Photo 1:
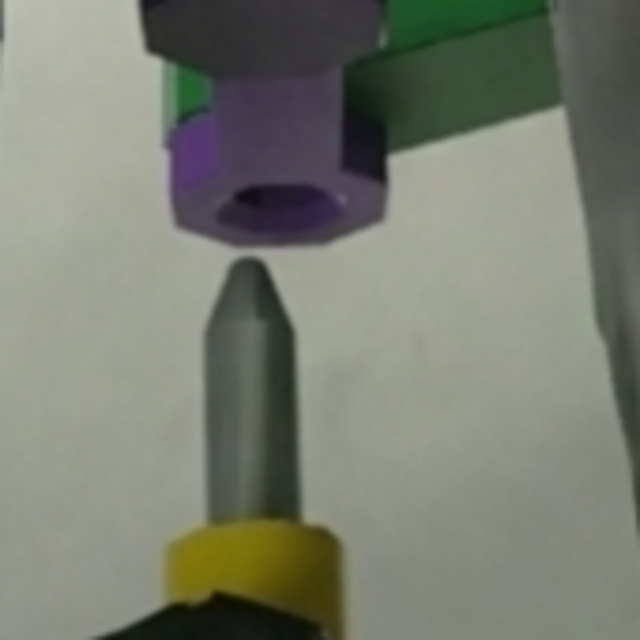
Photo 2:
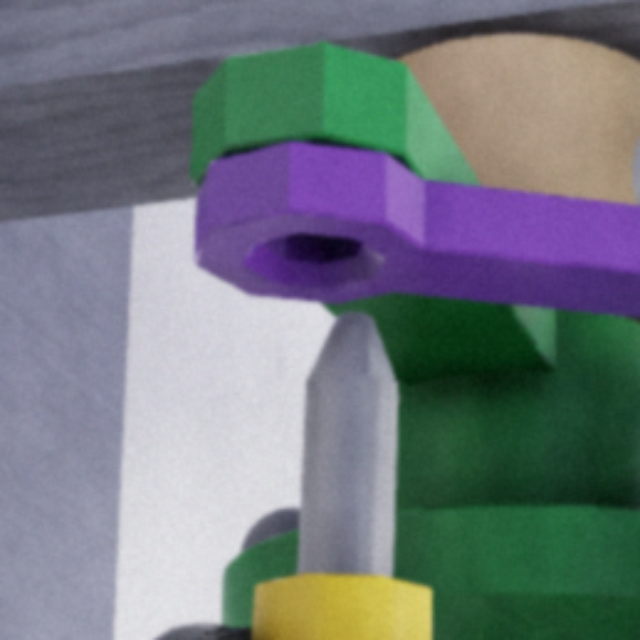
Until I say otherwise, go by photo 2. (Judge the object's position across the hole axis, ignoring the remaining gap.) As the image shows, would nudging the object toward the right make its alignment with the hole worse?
Yes
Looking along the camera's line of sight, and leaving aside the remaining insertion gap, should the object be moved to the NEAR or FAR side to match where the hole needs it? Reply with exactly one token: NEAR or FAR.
FAR
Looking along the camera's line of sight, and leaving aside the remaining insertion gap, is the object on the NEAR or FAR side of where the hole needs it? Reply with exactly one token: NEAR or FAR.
NEAR
